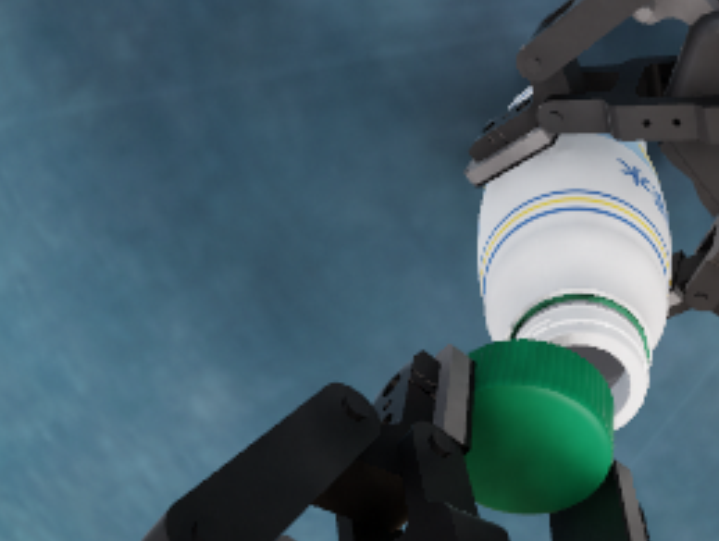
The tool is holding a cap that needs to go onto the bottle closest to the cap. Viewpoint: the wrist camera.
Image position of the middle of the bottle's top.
(578, 388)
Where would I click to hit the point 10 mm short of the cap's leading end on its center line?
(523, 435)
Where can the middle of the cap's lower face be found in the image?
(526, 408)
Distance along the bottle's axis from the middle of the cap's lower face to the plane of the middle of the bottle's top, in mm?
12 mm
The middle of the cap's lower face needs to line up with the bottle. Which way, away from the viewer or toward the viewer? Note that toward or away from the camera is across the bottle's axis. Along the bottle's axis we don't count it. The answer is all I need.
Away
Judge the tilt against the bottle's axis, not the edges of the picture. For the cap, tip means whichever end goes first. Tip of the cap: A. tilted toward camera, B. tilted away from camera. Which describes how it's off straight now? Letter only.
A
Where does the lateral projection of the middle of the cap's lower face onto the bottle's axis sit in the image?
(579, 417)
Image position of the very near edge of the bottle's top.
(580, 330)
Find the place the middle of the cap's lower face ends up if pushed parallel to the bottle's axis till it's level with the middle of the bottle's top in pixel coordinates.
(528, 380)
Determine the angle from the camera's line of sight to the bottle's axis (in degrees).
35 degrees
